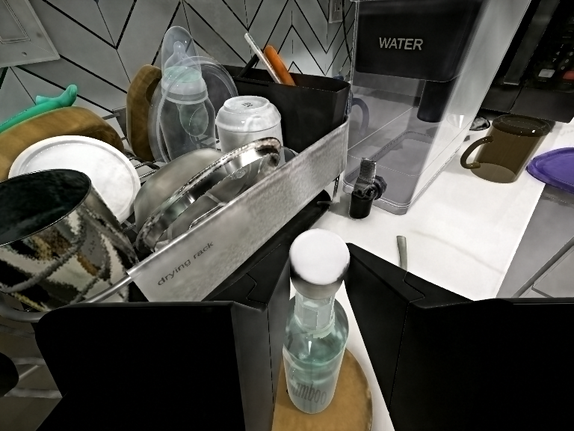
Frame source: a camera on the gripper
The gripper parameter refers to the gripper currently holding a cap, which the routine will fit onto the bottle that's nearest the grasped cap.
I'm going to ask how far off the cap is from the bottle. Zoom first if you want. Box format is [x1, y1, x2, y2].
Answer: [230, 200, 370, 340]
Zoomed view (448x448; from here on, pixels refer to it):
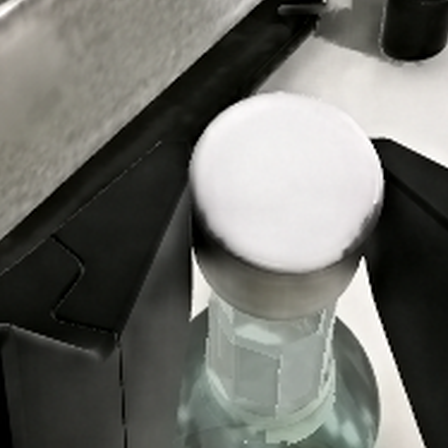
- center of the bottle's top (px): (273, 297)
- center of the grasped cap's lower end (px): (275, 235)
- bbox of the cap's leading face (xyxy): [192, 158, 360, 322]
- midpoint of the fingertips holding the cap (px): (259, 177)
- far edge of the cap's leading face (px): (281, 159)
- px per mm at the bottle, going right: 7.2
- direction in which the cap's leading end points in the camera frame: [0.05, 0.53, 0.85]
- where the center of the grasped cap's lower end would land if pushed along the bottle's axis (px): (274, 269)

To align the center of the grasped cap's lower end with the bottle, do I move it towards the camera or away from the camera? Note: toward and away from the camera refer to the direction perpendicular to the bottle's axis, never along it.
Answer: towards

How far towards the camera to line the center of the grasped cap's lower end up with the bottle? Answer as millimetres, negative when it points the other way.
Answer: +5

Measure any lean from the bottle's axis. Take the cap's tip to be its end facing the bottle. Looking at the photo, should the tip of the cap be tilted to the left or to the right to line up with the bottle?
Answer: To the right.

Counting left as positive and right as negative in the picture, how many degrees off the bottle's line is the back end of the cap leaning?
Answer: -2°

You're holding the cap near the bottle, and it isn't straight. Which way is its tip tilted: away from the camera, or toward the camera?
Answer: away

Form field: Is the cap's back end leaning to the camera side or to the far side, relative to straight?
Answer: The back end leans 17° to the camera side.
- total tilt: 17°
